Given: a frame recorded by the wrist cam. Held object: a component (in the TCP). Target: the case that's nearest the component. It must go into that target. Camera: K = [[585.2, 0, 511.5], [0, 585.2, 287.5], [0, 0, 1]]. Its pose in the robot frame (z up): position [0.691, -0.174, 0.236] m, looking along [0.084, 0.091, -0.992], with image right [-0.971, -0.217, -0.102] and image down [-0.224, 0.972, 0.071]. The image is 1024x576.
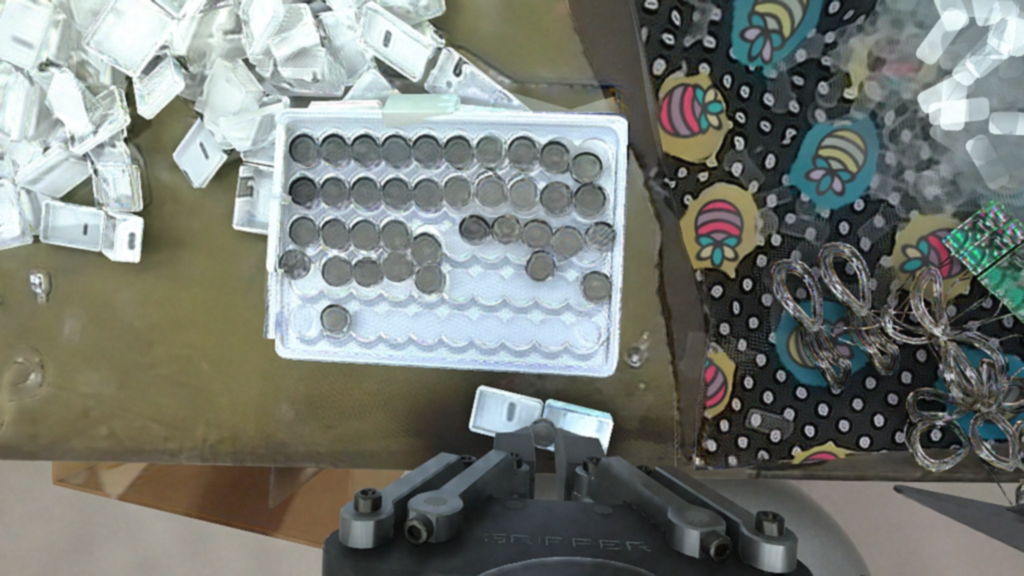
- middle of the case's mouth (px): (574, 433)
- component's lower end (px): (542, 431)
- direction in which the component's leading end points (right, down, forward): [0.02, -0.08, 1.00]
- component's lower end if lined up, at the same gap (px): (574, 436)
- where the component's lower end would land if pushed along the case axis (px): (542, 428)

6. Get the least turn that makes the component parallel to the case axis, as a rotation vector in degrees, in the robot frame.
[0, 5, 0]

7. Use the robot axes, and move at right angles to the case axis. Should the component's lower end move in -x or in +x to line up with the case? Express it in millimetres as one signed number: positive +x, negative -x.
-12.5

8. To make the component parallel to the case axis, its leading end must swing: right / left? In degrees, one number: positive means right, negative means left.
5

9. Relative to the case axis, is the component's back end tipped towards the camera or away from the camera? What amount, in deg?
0°

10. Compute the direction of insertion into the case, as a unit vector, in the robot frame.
[0.00, 0.00, -1.00]

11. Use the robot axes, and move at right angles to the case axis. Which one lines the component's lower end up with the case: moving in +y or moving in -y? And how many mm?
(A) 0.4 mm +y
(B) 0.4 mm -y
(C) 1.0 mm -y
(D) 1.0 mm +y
C

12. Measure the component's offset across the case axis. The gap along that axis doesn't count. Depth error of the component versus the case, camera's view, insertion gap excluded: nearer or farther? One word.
nearer

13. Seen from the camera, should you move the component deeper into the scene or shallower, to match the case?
Deeper
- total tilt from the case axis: 5°
